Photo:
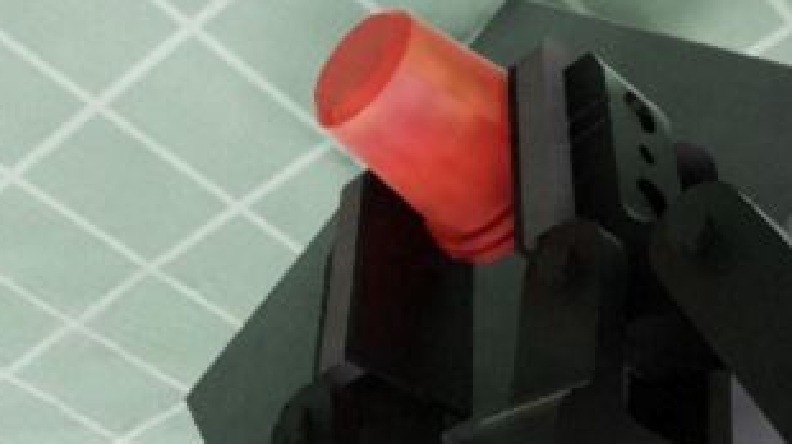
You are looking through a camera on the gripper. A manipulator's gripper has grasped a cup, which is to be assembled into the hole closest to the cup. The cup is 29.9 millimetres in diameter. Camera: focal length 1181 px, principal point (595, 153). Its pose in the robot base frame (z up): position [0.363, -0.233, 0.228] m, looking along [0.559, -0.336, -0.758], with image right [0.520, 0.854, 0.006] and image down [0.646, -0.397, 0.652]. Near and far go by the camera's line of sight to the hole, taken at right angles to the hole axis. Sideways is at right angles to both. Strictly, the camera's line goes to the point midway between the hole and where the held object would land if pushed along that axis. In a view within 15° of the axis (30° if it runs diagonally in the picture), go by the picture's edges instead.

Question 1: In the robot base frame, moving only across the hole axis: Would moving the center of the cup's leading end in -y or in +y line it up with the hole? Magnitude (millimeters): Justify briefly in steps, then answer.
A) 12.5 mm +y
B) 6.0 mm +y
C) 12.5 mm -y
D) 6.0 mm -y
Move down in the image ≈ -8.6 mm, along [0.12, -0.85, 0.51]
Move away from the camera ≈ 2.5 mm, along [0.07, -0.51, -0.86]
y: -8.6 × -0.85 + 2.5 × -0.51 = 6.0 mm
Answer: B

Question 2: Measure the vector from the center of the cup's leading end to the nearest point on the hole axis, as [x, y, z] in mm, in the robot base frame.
[-0.9, 6.0, -6.5]

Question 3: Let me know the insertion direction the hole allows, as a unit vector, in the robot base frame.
[0.99, 0.14, 0.00]

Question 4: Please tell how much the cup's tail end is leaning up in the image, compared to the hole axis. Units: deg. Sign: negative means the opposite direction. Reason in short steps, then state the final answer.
Leading end at (510, 175)
30 mm back along its center line: (361, 66)
If it were straight, that would be at (366, 52)
The difference has a component of 13.3 px down in the image
At about 7.23 px/mm, that's 13.3 / 7.23 = 1.8 mm
Its tail end leans asin(1.8 / 30) = 3° that way, so its leading end points up in the image
Answer: -3

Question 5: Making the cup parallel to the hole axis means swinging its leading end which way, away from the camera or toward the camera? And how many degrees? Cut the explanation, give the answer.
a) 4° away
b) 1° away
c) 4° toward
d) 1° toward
c

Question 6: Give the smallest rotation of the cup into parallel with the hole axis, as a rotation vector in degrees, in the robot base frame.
[1, -5, -1]
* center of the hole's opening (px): (641, 218)
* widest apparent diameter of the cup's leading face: 197 px
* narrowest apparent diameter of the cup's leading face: 105 px
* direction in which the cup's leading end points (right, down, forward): [0.64, 0.51, 0.57]
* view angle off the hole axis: 56°
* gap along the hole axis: 24.8 mm
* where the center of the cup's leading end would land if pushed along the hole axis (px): (613, 263)
